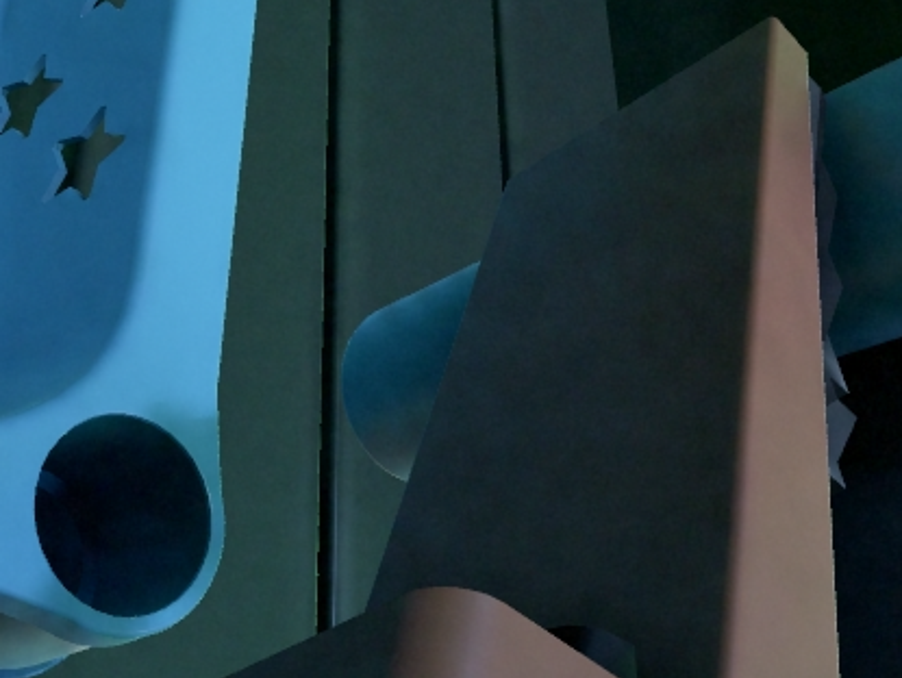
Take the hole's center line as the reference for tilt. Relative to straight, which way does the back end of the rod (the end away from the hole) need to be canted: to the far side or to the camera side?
Far side
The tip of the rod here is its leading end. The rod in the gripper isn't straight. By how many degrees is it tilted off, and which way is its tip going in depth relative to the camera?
6.9°, tip away from the camera
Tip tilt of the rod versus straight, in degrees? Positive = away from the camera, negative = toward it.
+6.9°
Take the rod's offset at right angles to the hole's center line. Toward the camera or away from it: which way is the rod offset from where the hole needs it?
Away
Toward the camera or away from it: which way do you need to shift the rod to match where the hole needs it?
Toward
